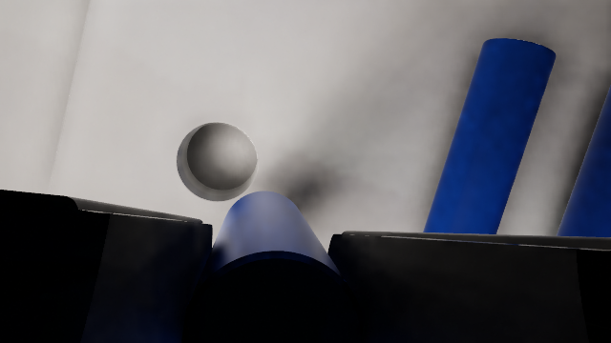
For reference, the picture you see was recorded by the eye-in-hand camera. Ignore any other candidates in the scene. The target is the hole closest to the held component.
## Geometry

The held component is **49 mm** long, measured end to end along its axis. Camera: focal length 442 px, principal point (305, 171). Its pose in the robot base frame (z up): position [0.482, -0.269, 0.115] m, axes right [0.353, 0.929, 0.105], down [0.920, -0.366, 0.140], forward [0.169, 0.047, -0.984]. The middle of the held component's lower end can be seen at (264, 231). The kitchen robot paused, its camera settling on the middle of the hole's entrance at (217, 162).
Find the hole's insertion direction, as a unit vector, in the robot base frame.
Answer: [0.00, 0.00, -1.00]
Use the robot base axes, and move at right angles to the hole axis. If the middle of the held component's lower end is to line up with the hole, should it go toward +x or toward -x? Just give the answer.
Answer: -x
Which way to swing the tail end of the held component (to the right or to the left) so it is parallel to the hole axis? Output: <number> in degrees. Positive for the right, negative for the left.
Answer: 0
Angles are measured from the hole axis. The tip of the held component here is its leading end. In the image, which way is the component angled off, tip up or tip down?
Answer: Tip down
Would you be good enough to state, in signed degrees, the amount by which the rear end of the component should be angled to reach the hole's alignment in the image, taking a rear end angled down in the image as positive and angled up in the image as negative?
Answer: +5°
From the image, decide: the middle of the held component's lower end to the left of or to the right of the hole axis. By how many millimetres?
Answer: Right, 9.5 mm
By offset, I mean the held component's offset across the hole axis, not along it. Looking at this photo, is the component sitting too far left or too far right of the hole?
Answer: It's sitting too far right.
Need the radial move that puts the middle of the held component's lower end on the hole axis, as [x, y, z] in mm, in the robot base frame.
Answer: [-14.8, -4.5, 0.0]
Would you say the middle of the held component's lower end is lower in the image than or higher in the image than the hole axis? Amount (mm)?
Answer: Lower, 12.2 mm
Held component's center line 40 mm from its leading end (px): (270, 306)
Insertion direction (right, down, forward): [-0.11, -0.14, 0.98]
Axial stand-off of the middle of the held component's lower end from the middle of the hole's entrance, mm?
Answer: Unclear from nearly end-on: about 2 to 13 mm. A side view would help.
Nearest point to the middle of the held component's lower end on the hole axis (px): (212, 169)
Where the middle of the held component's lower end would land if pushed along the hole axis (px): (263, 217)
